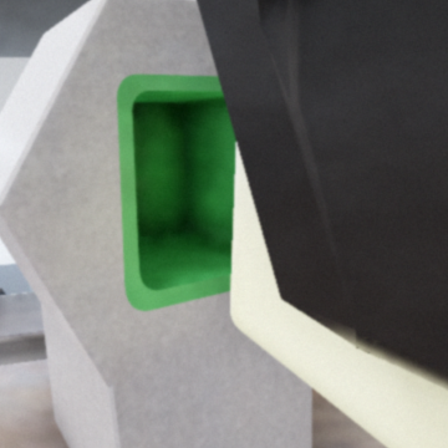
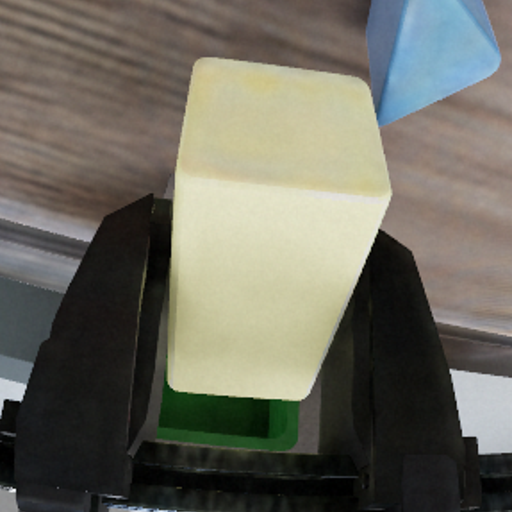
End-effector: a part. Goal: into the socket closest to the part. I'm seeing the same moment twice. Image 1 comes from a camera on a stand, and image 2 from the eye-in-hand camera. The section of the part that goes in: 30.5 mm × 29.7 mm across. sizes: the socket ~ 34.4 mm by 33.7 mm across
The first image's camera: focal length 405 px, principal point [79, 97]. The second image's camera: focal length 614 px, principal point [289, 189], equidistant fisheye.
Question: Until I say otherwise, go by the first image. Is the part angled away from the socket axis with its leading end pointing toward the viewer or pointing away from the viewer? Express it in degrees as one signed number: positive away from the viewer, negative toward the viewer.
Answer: -3
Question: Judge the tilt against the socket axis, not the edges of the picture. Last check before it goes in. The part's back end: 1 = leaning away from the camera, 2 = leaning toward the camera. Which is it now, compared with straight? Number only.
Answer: 1
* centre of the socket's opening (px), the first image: [213, 182]
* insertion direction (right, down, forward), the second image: [-0.18, 0.59, 0.79]
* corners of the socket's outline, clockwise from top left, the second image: [162, 297], [290, 312], [286, 439], [146, 425]
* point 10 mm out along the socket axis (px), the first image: [255, 189]
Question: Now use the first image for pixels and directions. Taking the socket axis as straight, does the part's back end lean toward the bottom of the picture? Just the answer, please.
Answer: yes
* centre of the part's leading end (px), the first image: [311, 198]
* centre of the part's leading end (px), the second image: [240, 337]
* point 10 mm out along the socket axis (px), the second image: [225, 353]
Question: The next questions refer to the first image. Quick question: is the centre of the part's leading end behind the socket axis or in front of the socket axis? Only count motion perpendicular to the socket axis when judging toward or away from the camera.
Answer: in front
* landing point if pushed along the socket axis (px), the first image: [204, 181]
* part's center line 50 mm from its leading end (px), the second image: [276, 167]
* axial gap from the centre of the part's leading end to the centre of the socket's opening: 21.6 mm
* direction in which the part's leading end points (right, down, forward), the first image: [-0.40, -0.08, 0.91]
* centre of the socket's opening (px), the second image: [221, 367]
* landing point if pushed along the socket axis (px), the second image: [230, 370]
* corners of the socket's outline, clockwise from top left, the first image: [131, 90], [273, 91], [285, 262], [140, 295]
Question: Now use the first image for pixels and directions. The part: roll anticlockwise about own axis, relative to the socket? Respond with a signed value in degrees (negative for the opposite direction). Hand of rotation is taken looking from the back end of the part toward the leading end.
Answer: 1
